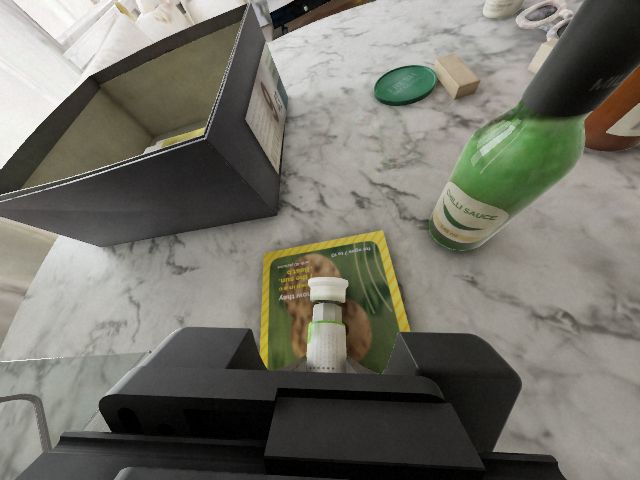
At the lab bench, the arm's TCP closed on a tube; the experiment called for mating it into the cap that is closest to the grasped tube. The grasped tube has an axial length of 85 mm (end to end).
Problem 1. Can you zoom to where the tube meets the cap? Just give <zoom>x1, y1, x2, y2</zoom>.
<zoom>260, 280, 360, 380</zoom>
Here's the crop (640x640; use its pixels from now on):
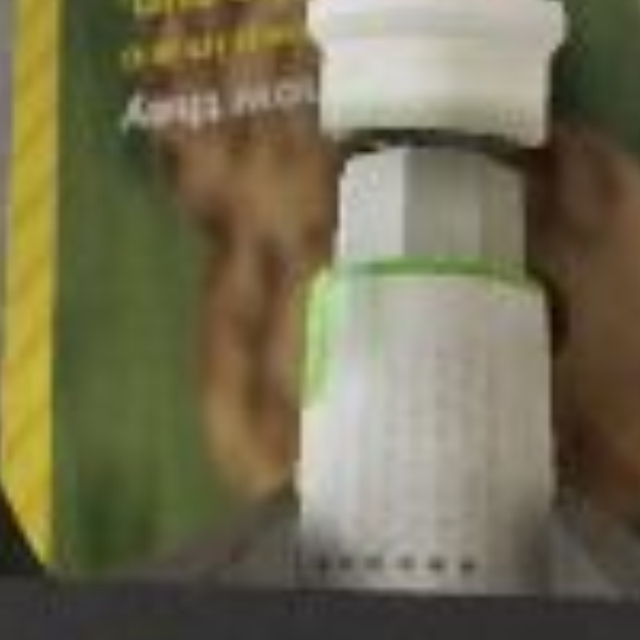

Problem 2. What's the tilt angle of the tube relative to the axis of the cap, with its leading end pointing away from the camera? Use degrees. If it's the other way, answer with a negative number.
+16

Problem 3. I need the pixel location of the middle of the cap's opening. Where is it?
(432, 138)

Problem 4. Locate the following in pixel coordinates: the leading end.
(429, 178)

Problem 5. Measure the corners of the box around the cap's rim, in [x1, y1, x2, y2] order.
[334, 128, 530, 148]

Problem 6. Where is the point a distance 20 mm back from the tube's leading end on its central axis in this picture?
(427, 345)

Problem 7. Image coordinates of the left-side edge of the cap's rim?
(333, 134)

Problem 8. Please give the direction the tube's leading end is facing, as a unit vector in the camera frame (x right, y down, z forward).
[0.04, -0.78, 0.62]

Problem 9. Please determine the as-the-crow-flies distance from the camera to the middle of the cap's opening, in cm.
16.7 cm

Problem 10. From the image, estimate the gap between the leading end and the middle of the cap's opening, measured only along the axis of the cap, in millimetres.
4.6

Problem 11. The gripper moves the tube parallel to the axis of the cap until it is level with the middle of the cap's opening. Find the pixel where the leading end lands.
(430, 141)
